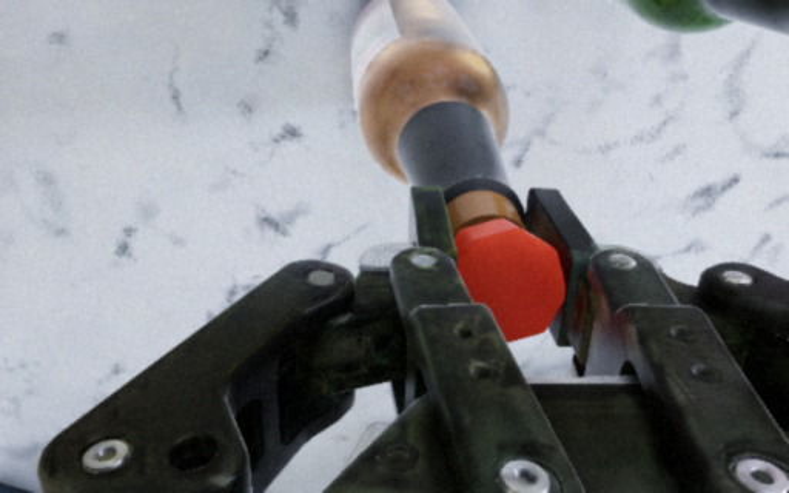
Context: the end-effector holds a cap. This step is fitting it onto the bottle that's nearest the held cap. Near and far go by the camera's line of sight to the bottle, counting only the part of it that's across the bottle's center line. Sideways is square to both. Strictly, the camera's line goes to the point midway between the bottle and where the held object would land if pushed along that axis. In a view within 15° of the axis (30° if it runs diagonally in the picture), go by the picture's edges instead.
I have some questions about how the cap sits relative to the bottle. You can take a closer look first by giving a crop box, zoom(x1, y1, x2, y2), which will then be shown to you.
zoom(360, 160, 580, 380)
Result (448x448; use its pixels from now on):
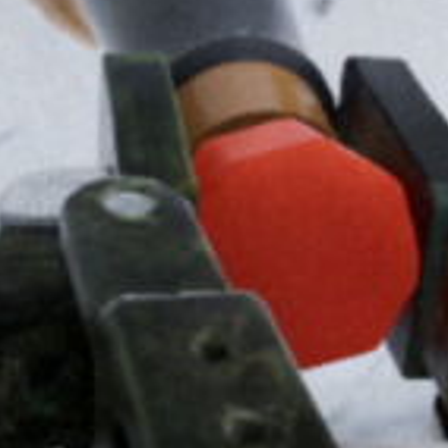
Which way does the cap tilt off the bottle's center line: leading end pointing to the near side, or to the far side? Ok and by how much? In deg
23° to the far side
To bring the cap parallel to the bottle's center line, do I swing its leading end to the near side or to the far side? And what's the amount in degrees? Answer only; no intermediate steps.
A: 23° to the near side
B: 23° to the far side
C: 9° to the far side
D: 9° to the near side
A
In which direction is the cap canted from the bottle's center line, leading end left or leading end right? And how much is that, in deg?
8° left
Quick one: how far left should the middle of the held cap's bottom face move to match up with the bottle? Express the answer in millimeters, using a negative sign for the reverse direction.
-0.2
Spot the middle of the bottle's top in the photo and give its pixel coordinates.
(259, 189)
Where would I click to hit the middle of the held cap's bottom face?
(274, 232)
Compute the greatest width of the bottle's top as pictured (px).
182
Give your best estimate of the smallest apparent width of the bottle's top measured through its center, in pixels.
149
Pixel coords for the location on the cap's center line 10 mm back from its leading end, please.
(295, 248)
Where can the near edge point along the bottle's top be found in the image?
(232, 116)
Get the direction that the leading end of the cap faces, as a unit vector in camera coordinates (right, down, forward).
[-0.06, -0.12, 0.99]
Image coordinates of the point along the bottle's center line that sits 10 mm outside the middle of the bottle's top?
(278, 237)
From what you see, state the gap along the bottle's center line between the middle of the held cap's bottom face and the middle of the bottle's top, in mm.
8.2
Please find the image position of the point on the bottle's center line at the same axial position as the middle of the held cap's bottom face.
(274, 228)
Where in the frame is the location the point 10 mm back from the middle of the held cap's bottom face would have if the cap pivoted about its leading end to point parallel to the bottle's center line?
(294, 285)
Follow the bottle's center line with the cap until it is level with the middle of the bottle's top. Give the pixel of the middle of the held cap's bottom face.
(259, 192)
